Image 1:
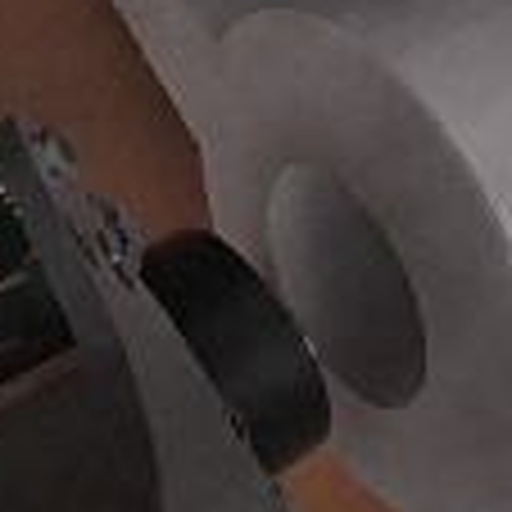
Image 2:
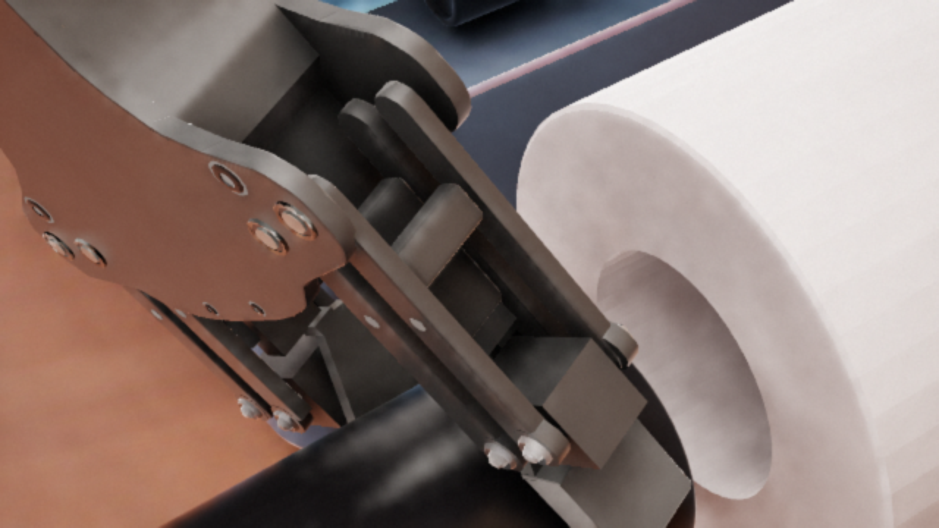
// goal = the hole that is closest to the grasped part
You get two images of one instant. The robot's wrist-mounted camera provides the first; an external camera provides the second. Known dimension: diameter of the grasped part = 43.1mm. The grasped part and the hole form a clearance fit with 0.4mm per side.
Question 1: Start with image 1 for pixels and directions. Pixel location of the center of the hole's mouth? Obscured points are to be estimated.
(340, 290)
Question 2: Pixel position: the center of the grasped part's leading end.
(245, 337)
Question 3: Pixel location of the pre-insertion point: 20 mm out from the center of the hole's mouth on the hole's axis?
(237, 339)
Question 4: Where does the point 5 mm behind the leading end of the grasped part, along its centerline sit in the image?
(221, 353)
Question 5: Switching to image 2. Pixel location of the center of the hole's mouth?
(679, 375)
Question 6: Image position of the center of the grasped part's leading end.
(600, 441)
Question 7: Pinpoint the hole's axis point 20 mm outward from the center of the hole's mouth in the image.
(578, 432)
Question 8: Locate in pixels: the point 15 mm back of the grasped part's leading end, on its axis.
(525, 484)
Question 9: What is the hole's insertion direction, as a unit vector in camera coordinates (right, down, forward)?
[0.83, -0.41, 0.37]
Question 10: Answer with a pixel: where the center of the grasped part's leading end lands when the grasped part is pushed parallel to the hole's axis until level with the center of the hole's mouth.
(688, 391)
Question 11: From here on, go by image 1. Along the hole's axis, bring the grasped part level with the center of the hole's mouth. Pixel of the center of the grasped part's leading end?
(334, 295)
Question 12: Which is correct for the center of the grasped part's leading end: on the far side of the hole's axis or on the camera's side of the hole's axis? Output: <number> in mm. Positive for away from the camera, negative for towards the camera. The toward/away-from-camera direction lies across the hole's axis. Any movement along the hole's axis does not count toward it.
2.9
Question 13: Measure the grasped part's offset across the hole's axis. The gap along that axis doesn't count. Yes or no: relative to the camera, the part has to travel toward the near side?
Yes
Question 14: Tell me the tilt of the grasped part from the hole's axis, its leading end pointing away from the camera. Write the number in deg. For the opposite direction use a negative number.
0
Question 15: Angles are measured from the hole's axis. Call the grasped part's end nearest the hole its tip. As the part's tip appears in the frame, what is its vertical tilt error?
Tip tilted up
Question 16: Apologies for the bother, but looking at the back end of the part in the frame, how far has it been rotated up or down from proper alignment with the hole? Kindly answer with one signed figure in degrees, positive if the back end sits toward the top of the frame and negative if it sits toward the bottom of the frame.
-7°
